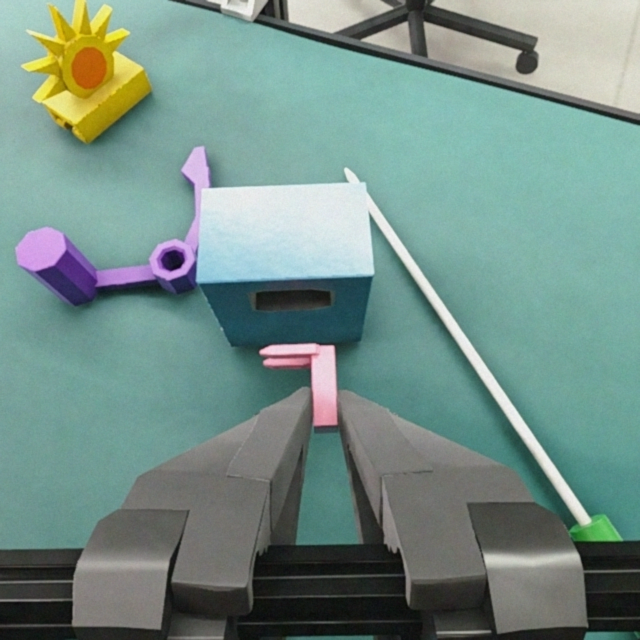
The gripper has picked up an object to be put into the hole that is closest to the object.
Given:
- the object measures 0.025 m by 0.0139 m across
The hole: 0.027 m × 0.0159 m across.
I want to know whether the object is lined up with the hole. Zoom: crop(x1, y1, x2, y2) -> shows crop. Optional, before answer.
crop(200, 260, 360, 420)
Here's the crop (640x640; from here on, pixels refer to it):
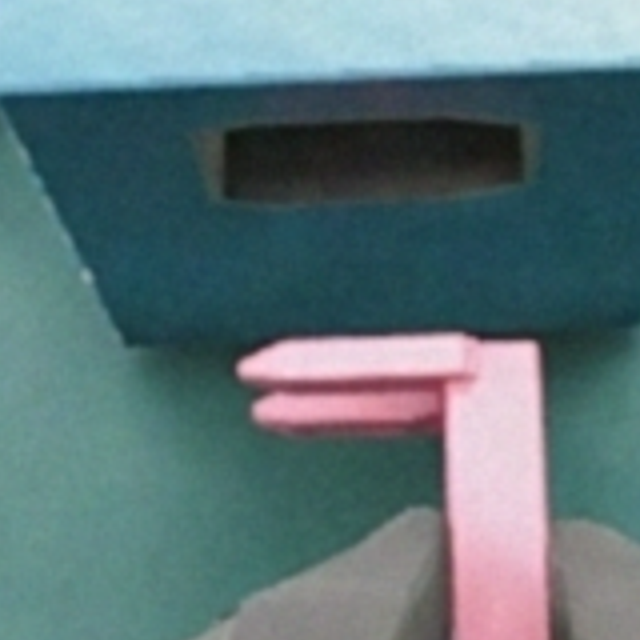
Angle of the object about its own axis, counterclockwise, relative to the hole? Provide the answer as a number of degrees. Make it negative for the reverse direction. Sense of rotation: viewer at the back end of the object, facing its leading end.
-0.3
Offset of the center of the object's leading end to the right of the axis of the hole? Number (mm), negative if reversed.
2
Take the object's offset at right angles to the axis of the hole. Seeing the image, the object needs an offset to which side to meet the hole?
The left
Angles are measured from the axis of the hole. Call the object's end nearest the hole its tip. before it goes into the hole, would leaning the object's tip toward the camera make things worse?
no
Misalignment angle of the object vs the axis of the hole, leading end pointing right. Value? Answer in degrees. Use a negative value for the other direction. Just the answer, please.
0.5
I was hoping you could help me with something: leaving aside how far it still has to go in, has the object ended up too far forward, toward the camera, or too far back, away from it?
back
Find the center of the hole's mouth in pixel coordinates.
(369,162)
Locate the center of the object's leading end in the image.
(391,370)
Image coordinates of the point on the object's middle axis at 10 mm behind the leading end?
(393,479)
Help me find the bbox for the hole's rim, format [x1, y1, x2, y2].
[206, 118, 524, 203]
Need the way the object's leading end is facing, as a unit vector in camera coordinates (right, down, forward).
[-0.04, -0.89, 0.45]
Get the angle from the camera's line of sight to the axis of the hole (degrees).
64.4°
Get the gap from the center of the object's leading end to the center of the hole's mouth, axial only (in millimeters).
17 mm
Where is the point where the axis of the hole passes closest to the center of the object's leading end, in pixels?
(373,343)
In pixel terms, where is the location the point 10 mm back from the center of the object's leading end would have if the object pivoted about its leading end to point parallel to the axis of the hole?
(394,481)
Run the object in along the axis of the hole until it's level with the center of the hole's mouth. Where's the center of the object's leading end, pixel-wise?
(387,194)
